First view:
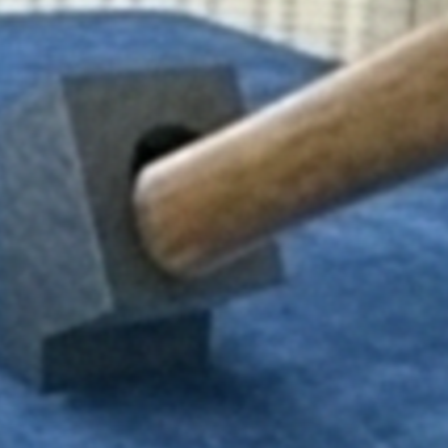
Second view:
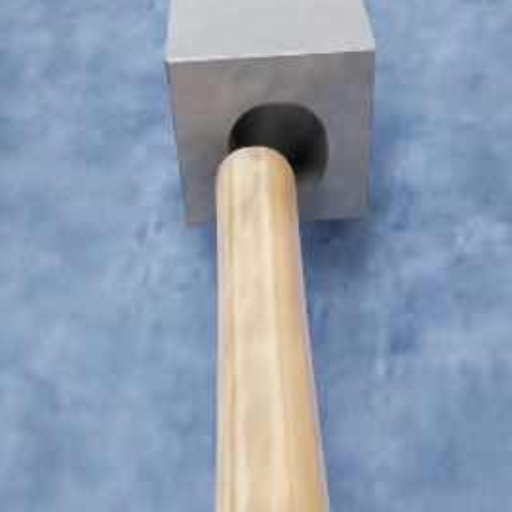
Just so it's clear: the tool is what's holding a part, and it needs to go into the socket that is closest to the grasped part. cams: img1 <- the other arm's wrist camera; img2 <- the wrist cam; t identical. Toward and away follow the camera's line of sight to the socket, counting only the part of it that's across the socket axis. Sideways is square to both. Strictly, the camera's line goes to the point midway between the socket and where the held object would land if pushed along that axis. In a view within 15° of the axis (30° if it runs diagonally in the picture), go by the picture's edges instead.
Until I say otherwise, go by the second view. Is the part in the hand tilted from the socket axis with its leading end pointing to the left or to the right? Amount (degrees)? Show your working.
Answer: Leading end at [255, 183]
50 mm back along its center line: [264, 342]
If it were straight, that would be at [265, 343]
The difference has a component of 0.5 px to the left
At about 4.8 px/mm, that's 0.5 / 4.8 = 0.1 mm
Its rear end leans asin(0.1 / 50) = 0° that way
=> 0 deg
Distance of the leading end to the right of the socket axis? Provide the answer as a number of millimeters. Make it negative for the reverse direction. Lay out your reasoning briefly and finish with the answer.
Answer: Leading end at [255, 183], socket at [278, 153]
Gap along the axis ≈ 2.9 mm
Pushed straight in, it lands at [255, 176]
Its miss has a component of 24.8 px to the left
Scale that way ≈ 3.87 px/mm
Offset = 24.8 / 3.87 = 6.4 mm
=> -6.4
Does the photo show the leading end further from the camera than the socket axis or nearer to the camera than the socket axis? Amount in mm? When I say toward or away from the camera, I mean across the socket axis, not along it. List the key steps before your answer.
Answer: The second view: leading end at [255, 183], socket at [278, 153]
The first view: leading end at [173, 221], socket at [182, 190]
Let g be the gap along the axis, d the offset away from the second view's camera, and s the offset to the right in the second view
s ≈ -6.4 mm
In the second view it looks 7.2 mm out along the axis: 0.64 g + 0.77 d + 0.02 s = 7.2
In the first view it looks 5.3 mm across the axis (down is positive): 0.97 d + 0.25 s = 5.3
Solving: g = 2.9 mm, d = 7.1 mm
=> further, 7.1 mm
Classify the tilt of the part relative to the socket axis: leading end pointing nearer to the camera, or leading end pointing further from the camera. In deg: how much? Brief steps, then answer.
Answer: If it were straight, the part would be seen about 42° from end-on
It's seen about 41° from end-on
Its rear end leans 42 - 41 = 1° nearer to the camera, so its leading end points further from the camera
=> further, 1 deg
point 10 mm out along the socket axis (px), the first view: [206, 179]
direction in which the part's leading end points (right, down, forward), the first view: [-0.51, 0.07, 0.86]
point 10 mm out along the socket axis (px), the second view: [280, 179]
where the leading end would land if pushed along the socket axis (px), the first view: [167, 224]
